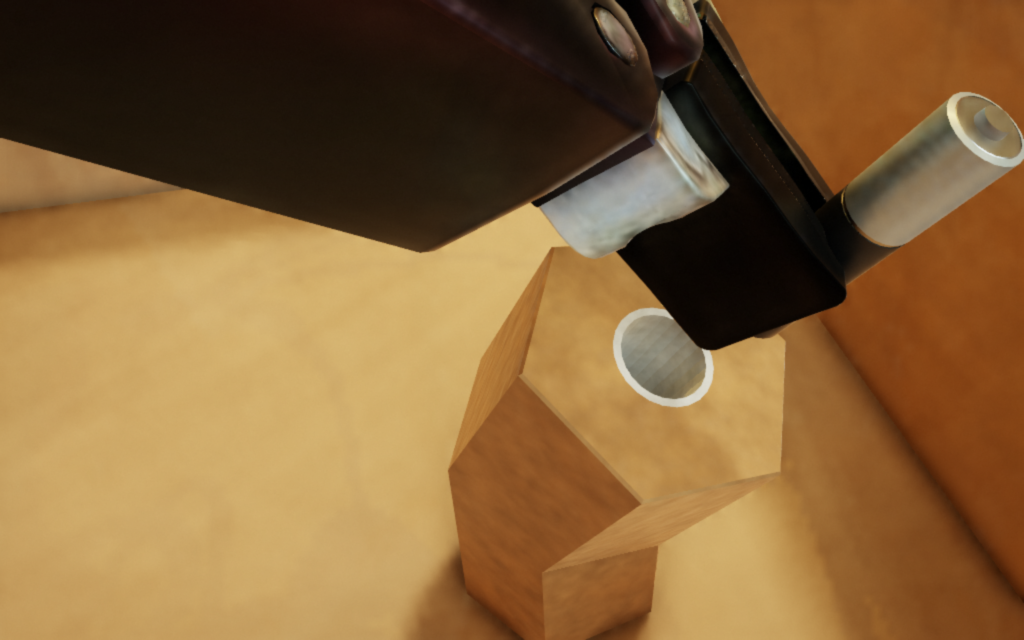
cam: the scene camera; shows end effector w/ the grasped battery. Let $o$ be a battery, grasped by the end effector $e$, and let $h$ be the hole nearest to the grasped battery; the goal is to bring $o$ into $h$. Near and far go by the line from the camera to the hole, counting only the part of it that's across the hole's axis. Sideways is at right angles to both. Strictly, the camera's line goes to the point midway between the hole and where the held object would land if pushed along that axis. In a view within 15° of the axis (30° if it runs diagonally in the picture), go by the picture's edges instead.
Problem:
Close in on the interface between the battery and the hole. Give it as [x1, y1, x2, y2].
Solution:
[510, 60, 960, 510]
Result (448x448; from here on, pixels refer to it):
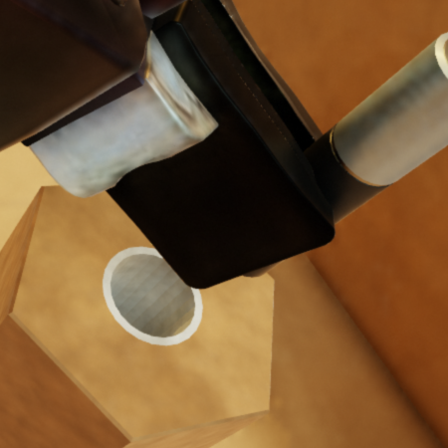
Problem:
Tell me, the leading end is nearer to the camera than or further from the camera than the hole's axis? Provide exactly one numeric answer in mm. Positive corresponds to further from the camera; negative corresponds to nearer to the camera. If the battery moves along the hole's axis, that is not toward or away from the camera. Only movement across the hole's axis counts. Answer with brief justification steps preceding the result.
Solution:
Leading end at [241, 248], hole at [153, 294]
Gap along the axis ≈ 17.7 mm
Pushed straight in, it lands at [183, 300]
Its miss has a component of 17.6 px further from the camera
Scale that way ≈ 4.49 px/mm
Offset = 17.6 / 4.49 = 3.9 mm
Final answer: +3.9
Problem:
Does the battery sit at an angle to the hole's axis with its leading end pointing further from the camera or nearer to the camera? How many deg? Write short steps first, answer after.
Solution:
Leading end at [241, 248]
30 mm back along its center line: [389, 133]
If it were straight, that would be at [379, 124]
The difference has a component of 0.8 px further from the camera
At about 4.69 px/mm, that's 0.8 / 4.69 = 0.2 mm
Its back end leans asin(0.2 / 30) = 0° that way
Final answer: 0°
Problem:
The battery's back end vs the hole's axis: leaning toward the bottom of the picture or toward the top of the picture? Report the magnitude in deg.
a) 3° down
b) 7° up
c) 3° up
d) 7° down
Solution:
a
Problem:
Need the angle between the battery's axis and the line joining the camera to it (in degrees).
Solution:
47°
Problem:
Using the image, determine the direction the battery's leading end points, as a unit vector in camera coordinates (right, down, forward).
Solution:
[-0.36, 0.46, 0.82]
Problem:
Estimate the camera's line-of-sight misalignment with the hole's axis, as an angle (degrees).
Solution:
41°
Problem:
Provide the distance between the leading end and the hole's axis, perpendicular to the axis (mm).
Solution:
5.7 mm
